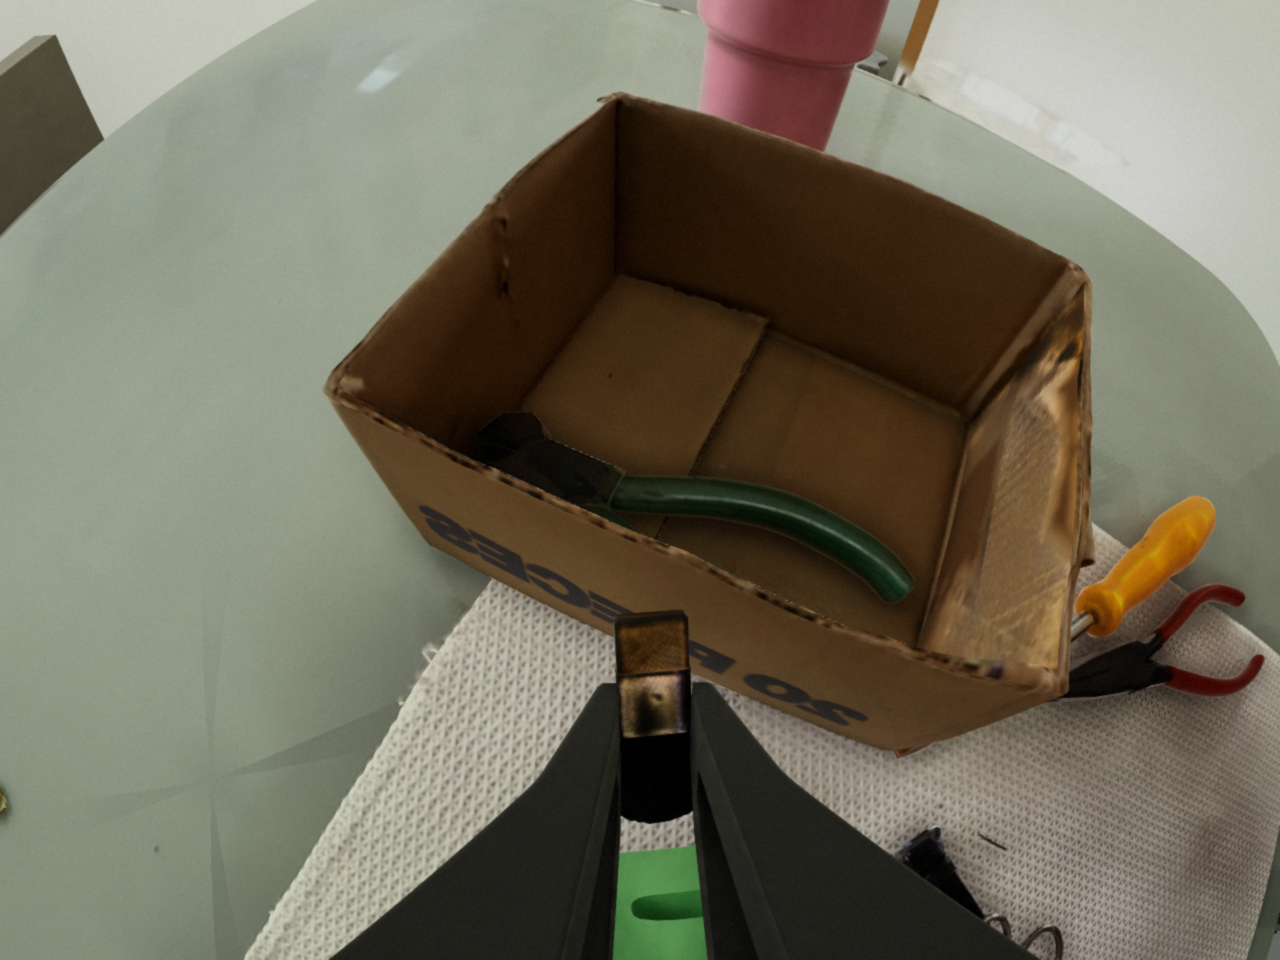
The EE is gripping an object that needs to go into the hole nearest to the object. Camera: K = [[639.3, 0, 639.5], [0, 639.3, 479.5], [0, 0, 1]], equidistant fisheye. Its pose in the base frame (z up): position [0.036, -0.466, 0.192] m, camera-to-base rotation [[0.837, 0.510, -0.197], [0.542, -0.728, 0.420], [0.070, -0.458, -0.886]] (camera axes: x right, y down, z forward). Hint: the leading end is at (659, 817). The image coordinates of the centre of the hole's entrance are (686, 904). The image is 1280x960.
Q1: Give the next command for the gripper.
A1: Shift the object 5.6 mm right and 1.9 mm farther from the camera. Then push it straight in.
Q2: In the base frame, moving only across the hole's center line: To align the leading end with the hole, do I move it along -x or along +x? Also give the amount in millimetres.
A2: +x, 4.3 mm
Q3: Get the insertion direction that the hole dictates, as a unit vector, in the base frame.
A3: [0.49, -0.66, -0.57]
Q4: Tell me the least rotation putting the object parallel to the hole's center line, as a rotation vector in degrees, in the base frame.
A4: [-1, 1, -1]
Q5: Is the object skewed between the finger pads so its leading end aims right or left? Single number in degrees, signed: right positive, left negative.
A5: 2
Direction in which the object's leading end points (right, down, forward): [0.04, 0.99, 0.14]
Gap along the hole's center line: 25.8 mm
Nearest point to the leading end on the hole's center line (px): (689, 811)
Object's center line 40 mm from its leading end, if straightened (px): (657, 618)
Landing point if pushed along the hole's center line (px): (659, 911)
